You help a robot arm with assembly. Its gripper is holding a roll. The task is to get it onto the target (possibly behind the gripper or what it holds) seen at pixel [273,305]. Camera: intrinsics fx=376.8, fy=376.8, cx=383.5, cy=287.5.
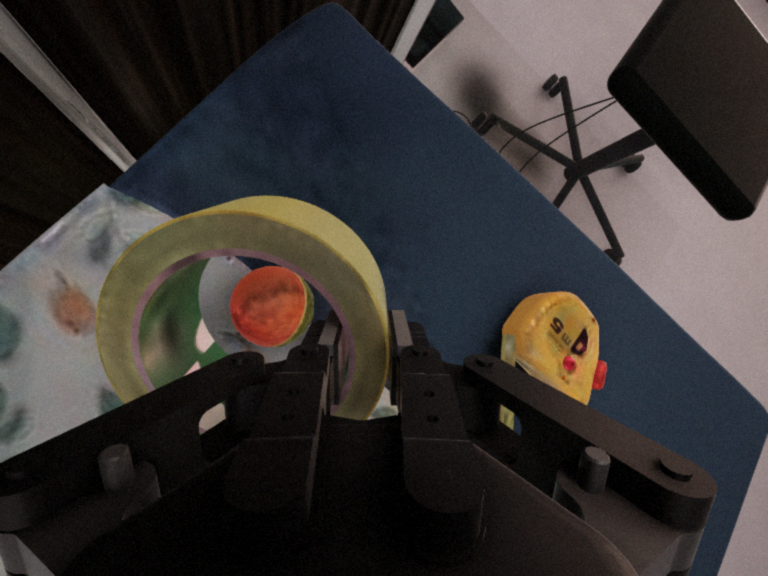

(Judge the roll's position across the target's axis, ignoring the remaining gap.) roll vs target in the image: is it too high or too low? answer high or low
low
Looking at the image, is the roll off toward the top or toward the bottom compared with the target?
It's off toward the bottom of the image.
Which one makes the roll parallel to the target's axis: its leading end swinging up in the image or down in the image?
Down
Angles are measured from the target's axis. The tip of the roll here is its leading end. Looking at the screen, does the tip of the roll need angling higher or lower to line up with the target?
Lower
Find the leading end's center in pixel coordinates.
(277, 306)
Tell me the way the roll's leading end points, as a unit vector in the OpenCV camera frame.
[-0.02, -0.33, 0.94]
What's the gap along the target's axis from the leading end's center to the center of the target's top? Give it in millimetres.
Unclear when looking along the axis: about 18 to 40 mm. A side view would help.
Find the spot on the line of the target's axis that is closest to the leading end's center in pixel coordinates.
(273, 302)
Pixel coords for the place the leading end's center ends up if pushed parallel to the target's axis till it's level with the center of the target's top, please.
(276, 308)
